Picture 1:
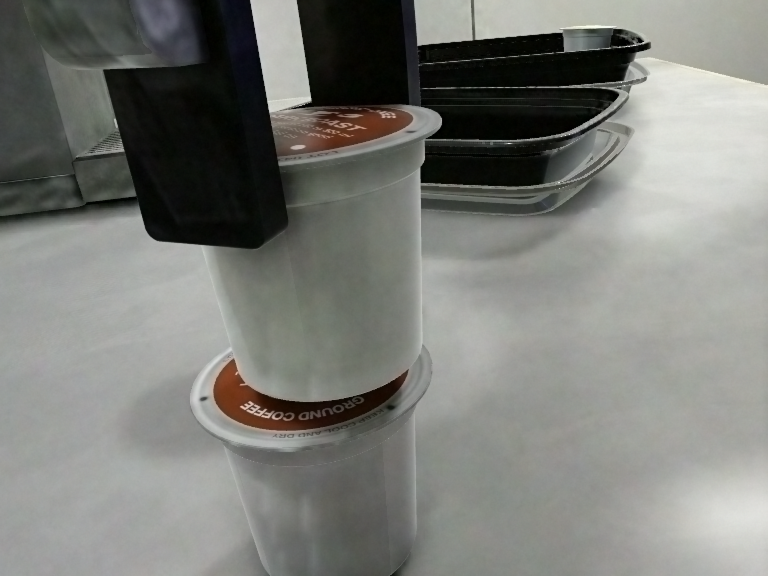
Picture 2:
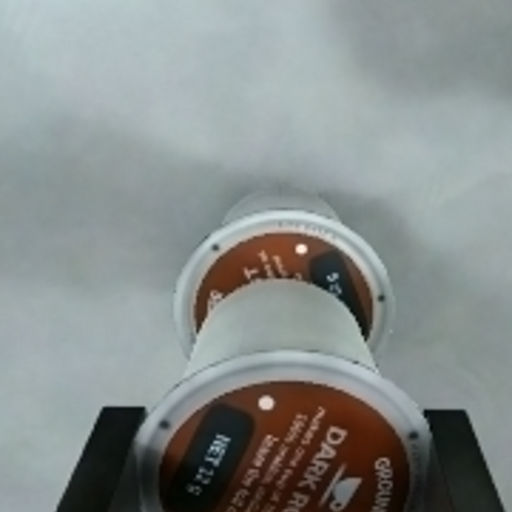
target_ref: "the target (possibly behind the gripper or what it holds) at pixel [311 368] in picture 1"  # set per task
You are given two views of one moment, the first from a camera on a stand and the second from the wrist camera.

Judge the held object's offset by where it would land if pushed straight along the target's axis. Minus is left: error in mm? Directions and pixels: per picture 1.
4 mm
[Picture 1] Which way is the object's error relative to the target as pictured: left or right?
Right
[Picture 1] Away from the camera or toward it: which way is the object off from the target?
toward
